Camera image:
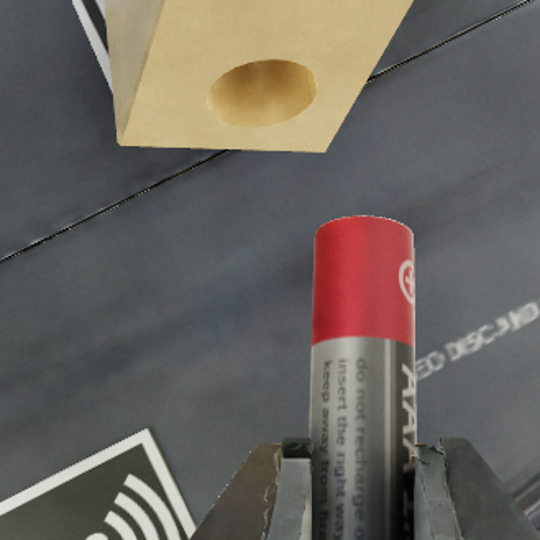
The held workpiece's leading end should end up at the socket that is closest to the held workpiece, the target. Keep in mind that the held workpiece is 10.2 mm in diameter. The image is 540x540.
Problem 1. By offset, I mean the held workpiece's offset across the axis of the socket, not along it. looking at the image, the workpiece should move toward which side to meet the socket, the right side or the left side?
the left side
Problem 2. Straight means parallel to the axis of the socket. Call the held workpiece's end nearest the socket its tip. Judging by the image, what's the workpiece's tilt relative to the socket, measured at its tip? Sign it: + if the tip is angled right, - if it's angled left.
13°
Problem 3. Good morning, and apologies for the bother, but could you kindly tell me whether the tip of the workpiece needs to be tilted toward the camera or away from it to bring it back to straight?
Away
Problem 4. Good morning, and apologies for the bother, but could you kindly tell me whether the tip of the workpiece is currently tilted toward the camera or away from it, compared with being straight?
Toward
